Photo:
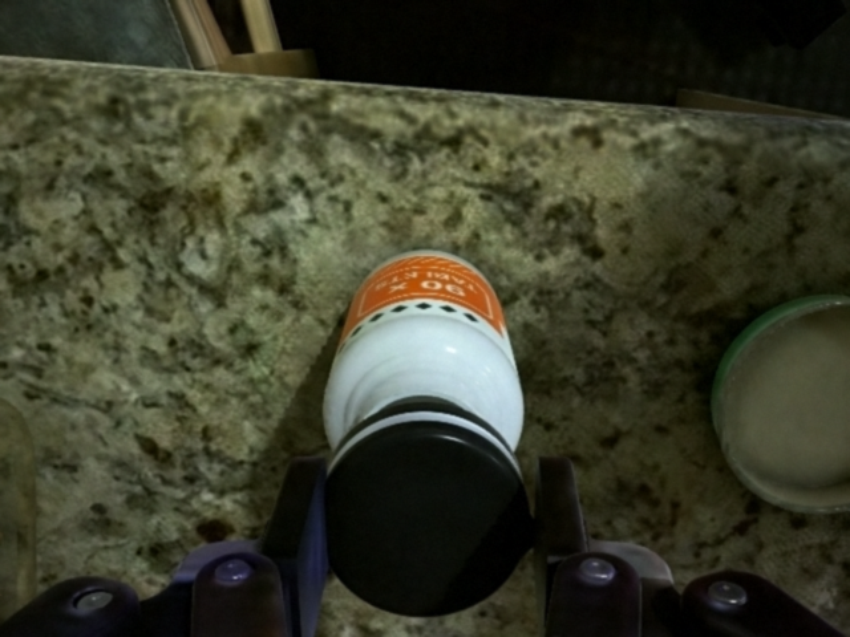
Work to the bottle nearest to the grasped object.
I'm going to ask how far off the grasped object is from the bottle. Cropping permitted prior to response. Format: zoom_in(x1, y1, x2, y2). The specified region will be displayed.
zoom_in(230, 270, 580, 620)
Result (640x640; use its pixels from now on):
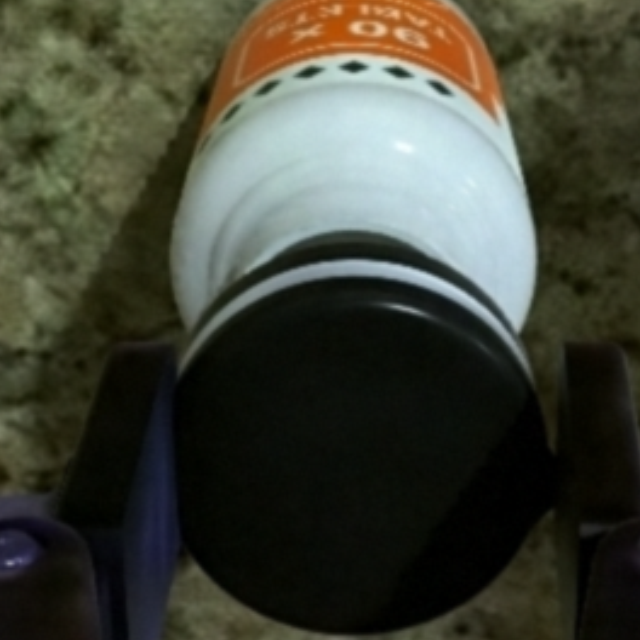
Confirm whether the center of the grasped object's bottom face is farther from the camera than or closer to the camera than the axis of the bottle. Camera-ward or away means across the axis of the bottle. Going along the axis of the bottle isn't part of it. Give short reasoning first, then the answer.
Leading end at (353, 410), bottle at (351, 340)
Gap along the axis ≈ 22.9 mm
Pushed straight on, it lands at (355, 322)
Its miss has a component of 17.5 px closer to the camera
Scale that way ≈ 7.42 px/mm
Offset = 17.5 / 7.42 = 2.4 mm
So: Closer
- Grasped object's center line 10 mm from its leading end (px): (354, 454)
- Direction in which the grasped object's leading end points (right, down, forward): [-0.01, -0.28, 0.96]
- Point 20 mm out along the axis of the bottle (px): (349, 416)
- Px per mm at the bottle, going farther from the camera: 7.4
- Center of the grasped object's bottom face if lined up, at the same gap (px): (349, 429)
